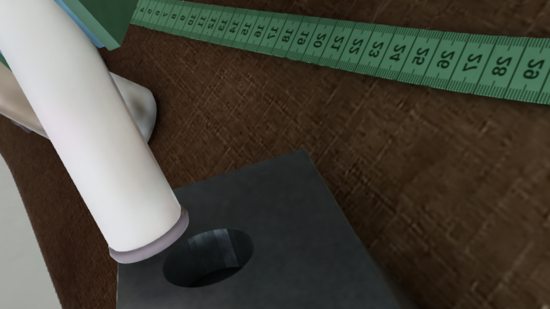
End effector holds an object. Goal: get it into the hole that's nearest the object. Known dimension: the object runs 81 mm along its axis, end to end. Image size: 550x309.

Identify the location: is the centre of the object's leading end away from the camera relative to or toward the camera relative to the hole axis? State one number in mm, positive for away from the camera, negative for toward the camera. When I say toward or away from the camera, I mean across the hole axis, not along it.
7

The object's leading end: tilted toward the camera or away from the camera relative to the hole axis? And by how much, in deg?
Toward, 5°

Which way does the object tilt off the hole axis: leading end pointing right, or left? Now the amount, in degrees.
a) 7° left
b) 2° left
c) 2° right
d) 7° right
d

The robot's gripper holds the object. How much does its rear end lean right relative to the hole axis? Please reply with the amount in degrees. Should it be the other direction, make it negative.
-7
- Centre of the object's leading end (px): (151, 236)
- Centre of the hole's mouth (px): (207, 256)
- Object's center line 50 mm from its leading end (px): (55, 67)
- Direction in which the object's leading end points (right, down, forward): [0.42, 0.83, 0.37]
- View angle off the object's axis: 68°
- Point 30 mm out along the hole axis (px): (172, 156)
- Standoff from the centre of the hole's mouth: 8 mm
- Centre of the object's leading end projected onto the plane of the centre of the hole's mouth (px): (160, 260)
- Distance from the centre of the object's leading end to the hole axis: 14 mm
